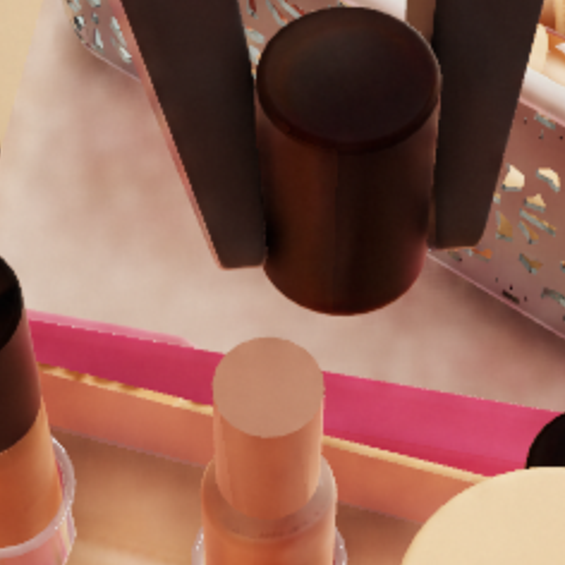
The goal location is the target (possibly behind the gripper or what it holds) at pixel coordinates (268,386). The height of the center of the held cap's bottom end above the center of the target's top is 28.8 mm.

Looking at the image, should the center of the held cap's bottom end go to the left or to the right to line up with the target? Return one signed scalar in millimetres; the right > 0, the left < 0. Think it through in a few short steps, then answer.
Leading end at [341, 248], target at [268, 386]
Gap along the axis ≈ 28.8 mm
Pushed straight on, it lands at [332, 393]
Its miss has a component of 64.6 px to the right
Scale that way ≈ 10.24 px/mm
Offset = 64.6 / 10.24 = 6.3 mm
Answer: -6.3
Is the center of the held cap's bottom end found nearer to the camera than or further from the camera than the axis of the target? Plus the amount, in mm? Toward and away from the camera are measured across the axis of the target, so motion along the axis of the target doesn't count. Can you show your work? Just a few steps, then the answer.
Leading end at [341, 248], target at [268, 386]
Gap along the axis ≈ 28.8 mm
Pushed straight on, it lands at [332, 393]
Its miss has a component of 3.9 px nearer to the camera
Scale that way ≈ 9.18 px/mm
Offset = 3.9 / 9.18 = 0.4 mm
Answer: nearer, 0.4 mm
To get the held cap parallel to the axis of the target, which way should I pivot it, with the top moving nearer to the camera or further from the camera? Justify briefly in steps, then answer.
Leading end at [341, 248]
20 mm back along its center line: [349, 107]
If it were straight, that would be at [350, 125]
The difference has a component of 19.0 px further from the camera
At about 10.63 px/mm, that's 19.0 / 10.63 = 1.8 mm
Its top leans asin(1.8 / 20) = 5° that way, so its leading end points nearer to the camera
Answer: nearer
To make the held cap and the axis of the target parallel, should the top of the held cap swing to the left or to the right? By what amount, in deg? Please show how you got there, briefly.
Leading end at [341, 248]
20 mm back along its center line: [349, 107]
If it were straight, that would be at [350, 125]
The difference has a component of 1.2 px to the left
At about 12.58 px/mm, that's 1.2 / 12.58 = 0.1 mm
Its top leans asin(0.1 / 20) = 0° that way
Answer: 0°
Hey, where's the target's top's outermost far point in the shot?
[270, 336]
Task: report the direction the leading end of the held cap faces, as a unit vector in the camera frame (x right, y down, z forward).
[0.05, 0.52, 0.85]
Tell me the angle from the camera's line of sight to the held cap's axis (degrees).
35°
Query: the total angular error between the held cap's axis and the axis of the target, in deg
5°
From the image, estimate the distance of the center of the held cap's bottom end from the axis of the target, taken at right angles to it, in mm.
6.3 mm
